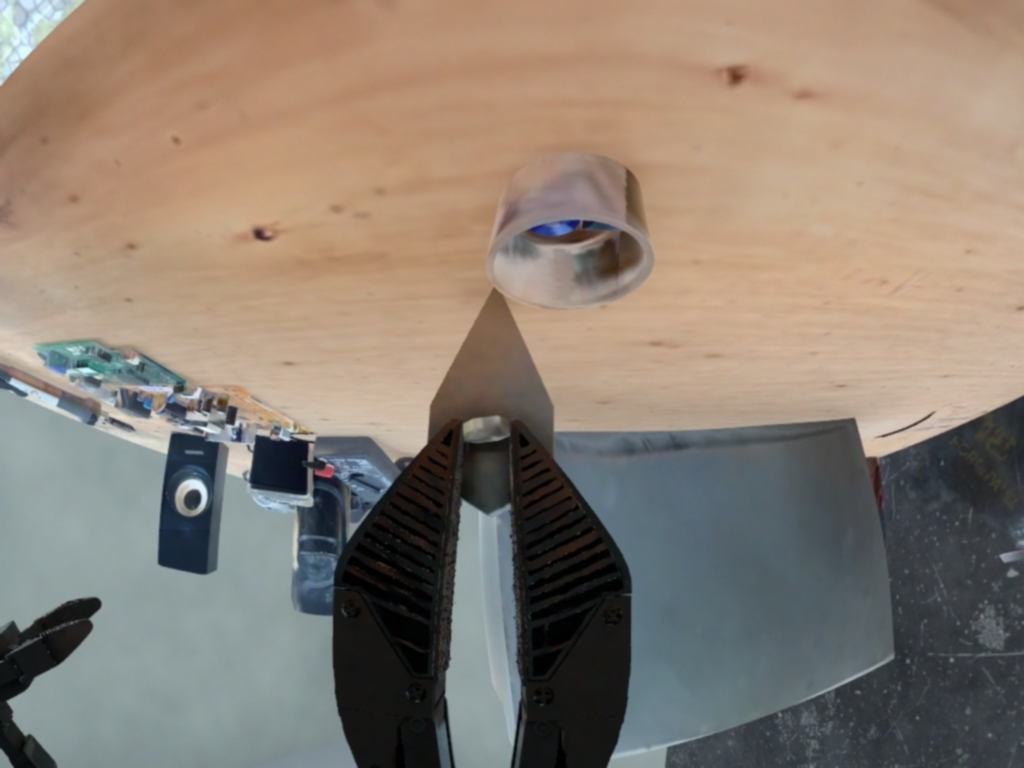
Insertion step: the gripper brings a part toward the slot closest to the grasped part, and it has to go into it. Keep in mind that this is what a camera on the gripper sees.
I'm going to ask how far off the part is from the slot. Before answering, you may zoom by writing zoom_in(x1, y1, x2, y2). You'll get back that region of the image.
zoom_in(450, 380, 550, 480)
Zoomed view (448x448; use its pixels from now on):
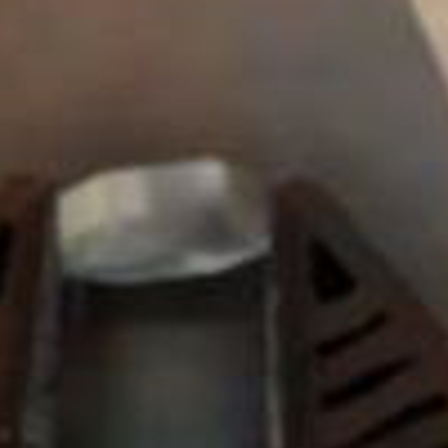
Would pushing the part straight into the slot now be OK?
Not yet. Swing the part's tail end 4° to the left and 3° toward the top of the picture, pivoting on its leading end. Twist it 9° clockwise, as seen from its tail end. Then slide it straight in.
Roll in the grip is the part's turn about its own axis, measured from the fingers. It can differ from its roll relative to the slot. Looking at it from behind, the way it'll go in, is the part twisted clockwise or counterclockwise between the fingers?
counterclockwise
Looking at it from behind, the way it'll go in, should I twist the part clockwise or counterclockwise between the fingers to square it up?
clockwise
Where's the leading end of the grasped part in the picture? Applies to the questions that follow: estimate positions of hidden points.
(164, 240)
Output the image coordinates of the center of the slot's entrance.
(178, 274)
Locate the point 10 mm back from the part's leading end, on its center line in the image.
(161, 210)
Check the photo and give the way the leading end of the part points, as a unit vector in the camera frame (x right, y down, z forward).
[-0.03, 0.29, 0.96]
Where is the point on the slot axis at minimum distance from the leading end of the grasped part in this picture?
(168, 245)
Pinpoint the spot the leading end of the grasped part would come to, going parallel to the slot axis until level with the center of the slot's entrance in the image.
(175, 269)
